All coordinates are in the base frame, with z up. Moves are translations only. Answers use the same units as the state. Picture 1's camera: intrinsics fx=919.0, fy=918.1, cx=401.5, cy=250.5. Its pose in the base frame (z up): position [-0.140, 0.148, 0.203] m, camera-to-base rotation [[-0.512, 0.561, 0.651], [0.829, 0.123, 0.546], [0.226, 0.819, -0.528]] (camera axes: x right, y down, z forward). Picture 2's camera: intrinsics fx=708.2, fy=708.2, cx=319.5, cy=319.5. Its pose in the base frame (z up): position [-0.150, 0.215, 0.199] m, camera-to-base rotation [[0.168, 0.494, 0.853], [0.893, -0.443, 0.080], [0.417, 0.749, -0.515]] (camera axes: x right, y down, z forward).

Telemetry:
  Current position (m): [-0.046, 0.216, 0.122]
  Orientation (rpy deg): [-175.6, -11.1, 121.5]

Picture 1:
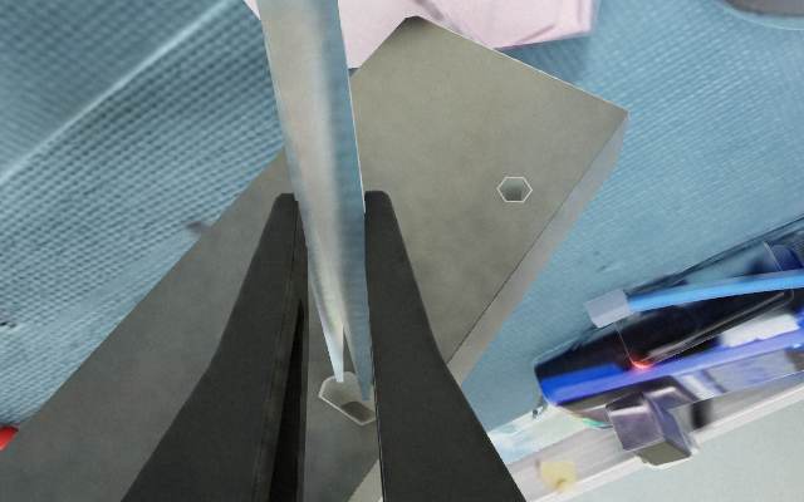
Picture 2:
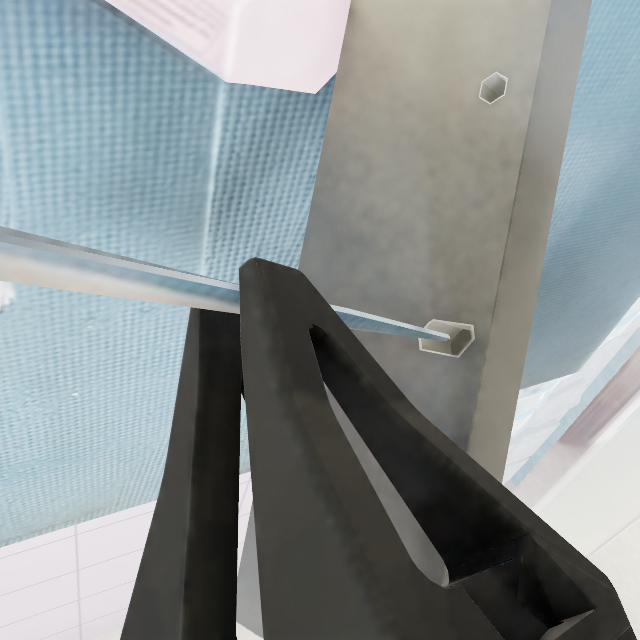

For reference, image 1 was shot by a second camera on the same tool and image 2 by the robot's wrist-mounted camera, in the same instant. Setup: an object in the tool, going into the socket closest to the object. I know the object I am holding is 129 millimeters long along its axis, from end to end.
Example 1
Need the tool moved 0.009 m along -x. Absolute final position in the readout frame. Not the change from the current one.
[-0.055, 0.216, 0.122]
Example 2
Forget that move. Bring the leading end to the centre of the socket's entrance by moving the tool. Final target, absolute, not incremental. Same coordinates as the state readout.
[-0.042, 0.219, 0.122]
